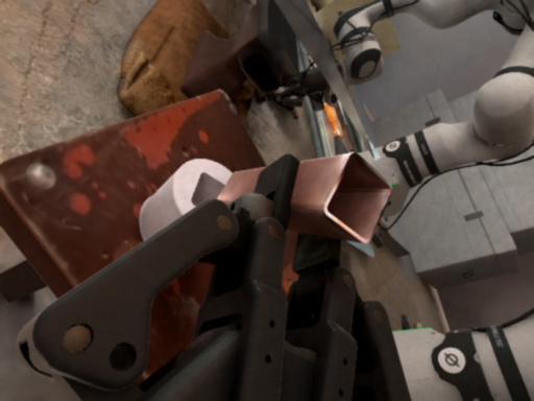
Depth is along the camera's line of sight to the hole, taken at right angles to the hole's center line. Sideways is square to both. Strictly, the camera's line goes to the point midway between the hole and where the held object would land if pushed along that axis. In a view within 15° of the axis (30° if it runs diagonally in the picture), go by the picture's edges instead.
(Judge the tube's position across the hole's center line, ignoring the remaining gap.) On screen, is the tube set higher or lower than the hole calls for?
lower

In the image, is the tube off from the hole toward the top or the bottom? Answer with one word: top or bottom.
bottom

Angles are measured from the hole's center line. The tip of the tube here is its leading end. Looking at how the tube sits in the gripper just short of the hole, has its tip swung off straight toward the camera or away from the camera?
Its tip has swung 25° away from the camera.

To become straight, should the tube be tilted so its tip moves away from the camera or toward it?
It should be tilted so its tip moves toward the camera.

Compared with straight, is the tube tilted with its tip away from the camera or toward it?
It's tilted with its tip away from the camera.

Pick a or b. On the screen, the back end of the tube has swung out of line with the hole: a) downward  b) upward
a

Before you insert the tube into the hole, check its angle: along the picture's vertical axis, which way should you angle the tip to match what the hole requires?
Down

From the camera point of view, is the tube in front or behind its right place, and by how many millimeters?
Behind, 8.8 mm

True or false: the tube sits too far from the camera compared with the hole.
True

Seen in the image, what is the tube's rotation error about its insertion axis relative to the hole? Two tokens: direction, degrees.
clockwise 3

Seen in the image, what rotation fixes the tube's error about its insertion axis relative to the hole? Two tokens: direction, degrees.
anticlockwise 3

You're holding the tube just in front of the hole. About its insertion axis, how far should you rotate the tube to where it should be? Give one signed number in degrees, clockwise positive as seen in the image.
-3°
